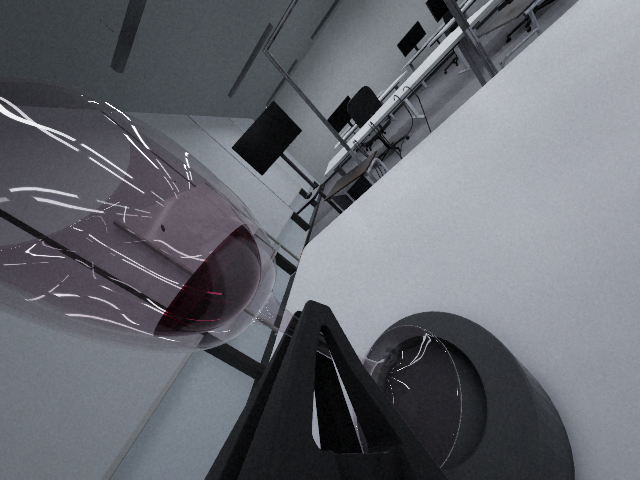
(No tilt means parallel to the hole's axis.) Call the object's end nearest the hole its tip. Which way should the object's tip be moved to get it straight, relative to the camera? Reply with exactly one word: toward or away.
away

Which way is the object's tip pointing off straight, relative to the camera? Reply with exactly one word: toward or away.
toward

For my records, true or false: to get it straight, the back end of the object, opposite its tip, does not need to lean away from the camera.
True

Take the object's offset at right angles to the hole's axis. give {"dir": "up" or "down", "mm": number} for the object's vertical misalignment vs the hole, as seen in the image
{"dir": "down", "mm": 8}

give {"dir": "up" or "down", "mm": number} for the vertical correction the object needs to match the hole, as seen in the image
{"dir": "up", "mm": 8}

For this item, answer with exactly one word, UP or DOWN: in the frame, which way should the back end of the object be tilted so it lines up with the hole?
UP

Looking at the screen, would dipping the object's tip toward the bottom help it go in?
Yes

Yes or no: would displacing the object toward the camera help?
No
